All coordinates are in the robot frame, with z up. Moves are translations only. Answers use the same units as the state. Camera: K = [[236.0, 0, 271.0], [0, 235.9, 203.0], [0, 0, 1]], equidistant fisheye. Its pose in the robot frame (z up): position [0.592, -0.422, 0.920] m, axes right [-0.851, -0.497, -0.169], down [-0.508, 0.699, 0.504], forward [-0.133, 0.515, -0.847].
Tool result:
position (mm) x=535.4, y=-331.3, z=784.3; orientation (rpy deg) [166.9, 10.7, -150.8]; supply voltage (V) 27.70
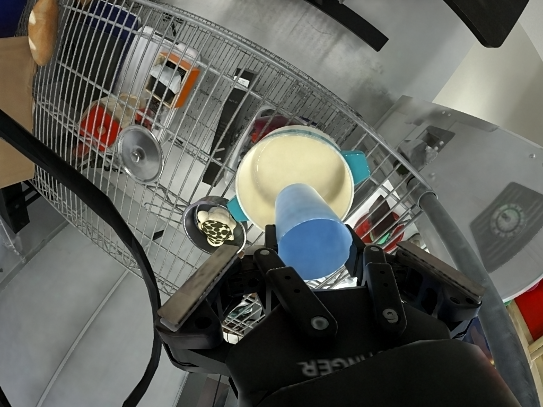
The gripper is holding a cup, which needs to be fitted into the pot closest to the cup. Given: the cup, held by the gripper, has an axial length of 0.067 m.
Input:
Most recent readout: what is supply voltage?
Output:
27.70 V
